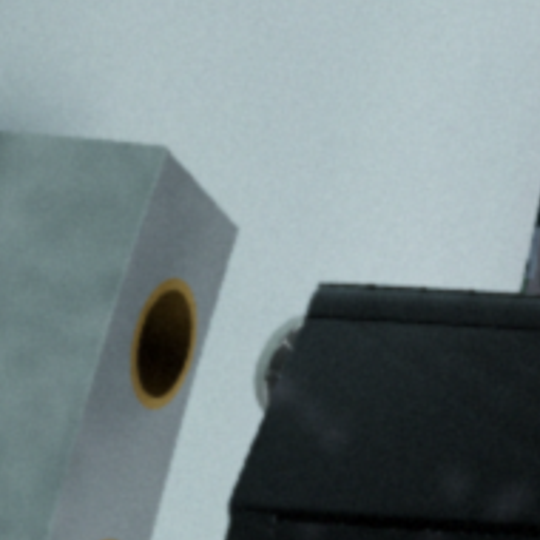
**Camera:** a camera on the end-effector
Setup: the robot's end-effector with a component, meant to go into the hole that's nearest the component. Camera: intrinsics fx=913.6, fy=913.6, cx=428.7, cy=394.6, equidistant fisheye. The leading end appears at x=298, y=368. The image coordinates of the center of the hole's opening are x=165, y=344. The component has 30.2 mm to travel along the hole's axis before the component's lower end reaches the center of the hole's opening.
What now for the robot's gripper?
Swing the component's tail end 11 degrees toward the top of the picture and 26 degrees away from the viewer, pivoting on its leading end. Move the component 1 mm toward the bottom of the picture and 9 mm away from the viewer. Then slide it straight in.
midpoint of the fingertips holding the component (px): x=448, y=441
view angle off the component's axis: 46 degrees
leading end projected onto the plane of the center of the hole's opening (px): x=144, y=336
